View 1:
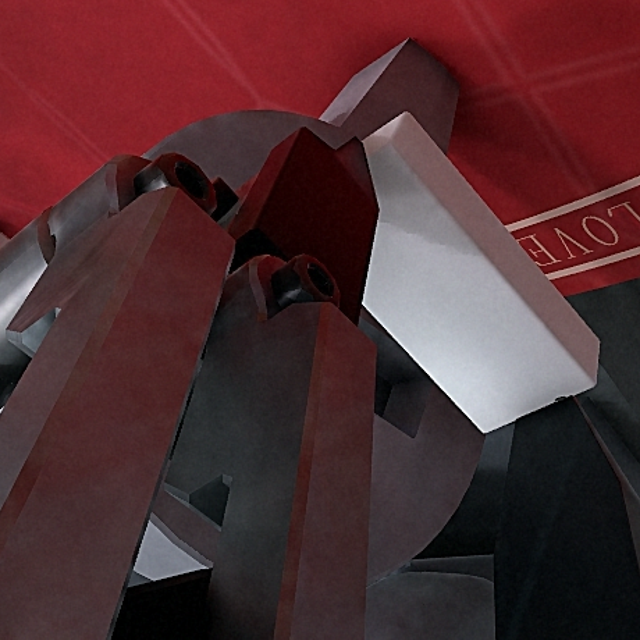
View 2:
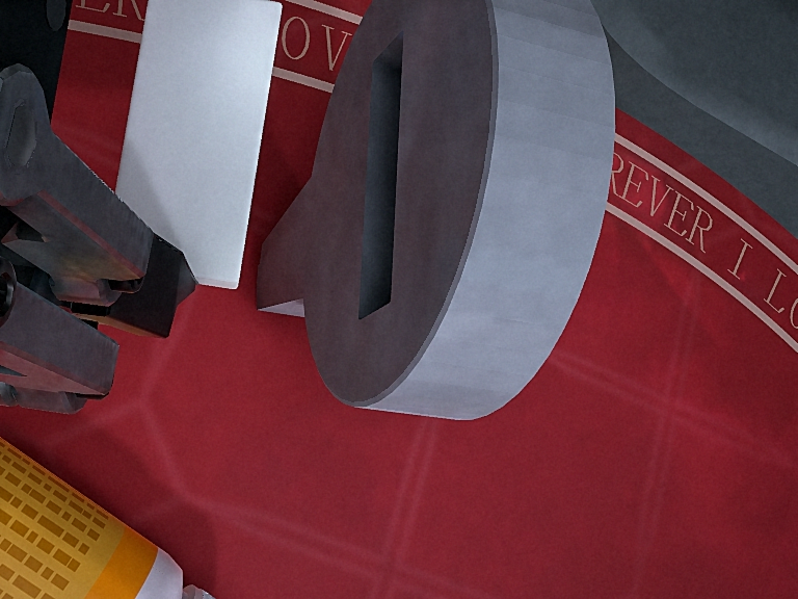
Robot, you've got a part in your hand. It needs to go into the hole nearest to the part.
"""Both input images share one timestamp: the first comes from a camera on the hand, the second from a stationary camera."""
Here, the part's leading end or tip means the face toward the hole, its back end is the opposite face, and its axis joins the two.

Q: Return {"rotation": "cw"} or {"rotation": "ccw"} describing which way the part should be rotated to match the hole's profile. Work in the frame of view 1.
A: {"rotation": "ccw"}
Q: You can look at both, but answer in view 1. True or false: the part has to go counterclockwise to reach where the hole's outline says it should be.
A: True.
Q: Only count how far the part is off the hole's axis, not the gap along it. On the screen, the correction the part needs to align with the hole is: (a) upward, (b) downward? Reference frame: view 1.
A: (a) upward
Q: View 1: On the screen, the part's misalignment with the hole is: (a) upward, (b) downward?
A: (b) downward
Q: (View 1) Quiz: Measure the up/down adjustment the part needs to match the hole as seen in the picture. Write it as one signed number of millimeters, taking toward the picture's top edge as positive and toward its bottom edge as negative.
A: +1 mm
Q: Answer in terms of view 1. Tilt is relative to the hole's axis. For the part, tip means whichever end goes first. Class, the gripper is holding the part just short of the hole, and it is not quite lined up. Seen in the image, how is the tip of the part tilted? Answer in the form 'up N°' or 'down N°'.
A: down 6°
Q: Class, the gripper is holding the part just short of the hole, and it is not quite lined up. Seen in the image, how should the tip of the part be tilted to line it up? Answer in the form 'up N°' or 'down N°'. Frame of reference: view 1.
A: up 6°
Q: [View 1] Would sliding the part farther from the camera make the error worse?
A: No
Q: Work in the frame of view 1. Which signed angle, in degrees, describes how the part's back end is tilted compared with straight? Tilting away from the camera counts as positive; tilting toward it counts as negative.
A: +13°
